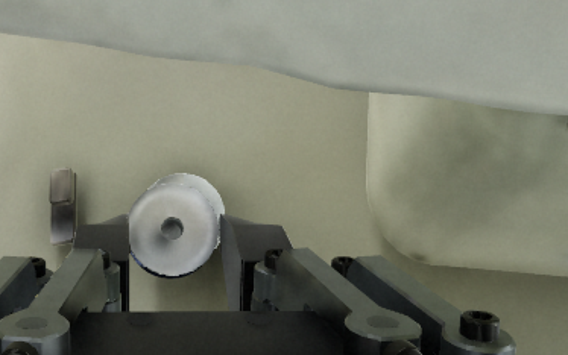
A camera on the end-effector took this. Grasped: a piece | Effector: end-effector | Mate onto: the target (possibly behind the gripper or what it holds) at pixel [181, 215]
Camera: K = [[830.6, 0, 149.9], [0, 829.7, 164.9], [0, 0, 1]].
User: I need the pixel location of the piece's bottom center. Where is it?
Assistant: [170, 234]
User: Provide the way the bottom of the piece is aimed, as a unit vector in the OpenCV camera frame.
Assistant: [-0.02, 0.22, 0.98]
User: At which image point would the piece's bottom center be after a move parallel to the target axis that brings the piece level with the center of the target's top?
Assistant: [171, 236]
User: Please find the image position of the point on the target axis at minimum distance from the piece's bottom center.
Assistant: [180, 212]
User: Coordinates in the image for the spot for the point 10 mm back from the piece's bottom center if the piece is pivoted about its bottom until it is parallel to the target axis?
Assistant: [168, 227]
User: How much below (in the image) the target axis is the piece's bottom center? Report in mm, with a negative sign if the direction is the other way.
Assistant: 6.3
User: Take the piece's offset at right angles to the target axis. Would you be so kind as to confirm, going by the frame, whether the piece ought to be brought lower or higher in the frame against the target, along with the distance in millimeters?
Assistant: Higher, 6.3 mm
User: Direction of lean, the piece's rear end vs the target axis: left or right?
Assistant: Right
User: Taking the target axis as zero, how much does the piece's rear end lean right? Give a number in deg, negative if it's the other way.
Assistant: 6.1
